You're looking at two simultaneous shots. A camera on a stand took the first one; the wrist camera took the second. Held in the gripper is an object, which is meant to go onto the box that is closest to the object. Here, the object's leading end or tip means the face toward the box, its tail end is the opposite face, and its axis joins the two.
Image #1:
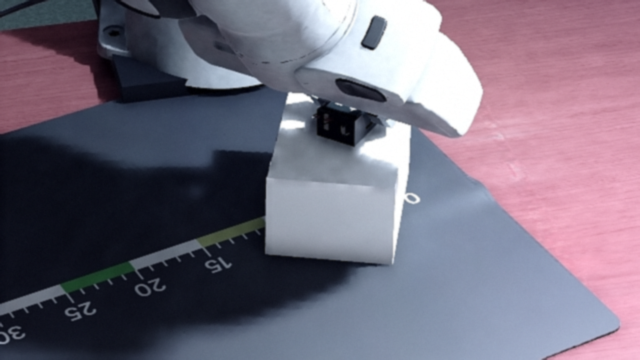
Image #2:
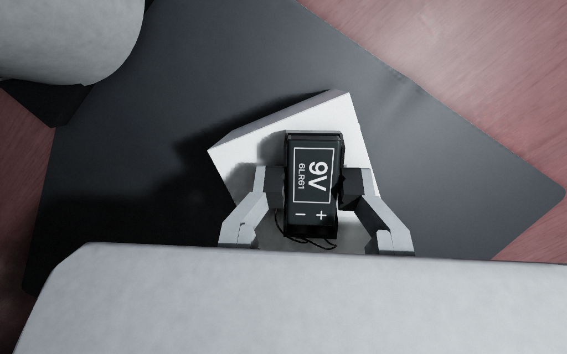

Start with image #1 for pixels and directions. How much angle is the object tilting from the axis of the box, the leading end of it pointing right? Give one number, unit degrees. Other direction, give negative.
0
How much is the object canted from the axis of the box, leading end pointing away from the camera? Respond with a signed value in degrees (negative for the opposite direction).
-1
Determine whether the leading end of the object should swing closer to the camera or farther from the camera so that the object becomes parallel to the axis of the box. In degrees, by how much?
Farther, 1 degree
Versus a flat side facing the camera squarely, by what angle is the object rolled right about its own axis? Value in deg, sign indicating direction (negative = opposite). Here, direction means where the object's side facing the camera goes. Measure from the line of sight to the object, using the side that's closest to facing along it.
-29
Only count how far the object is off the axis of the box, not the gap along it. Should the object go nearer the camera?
Yes
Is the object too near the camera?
No
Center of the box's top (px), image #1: (340, 136)
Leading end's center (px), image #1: (355, 121)
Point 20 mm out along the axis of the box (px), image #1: (340, 112)
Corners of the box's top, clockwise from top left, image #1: (288, 88), (412, 97), (395, 188), (265, 178)
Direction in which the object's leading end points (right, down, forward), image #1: [0.00, 0.82, 0.57]
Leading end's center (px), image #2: (310, 177)
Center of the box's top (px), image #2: (307, 204)
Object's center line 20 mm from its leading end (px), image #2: (312, 192)
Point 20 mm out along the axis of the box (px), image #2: (308, 222)
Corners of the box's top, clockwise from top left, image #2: (205, 150), (349, 91), (397, 252), (277, 285)
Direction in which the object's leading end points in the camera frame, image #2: [0.07, -0.36, 0.93]
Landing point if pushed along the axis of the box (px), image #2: (310, 176)
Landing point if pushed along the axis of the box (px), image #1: (355, 123)
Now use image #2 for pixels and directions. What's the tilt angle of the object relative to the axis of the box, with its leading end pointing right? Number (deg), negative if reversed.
+1
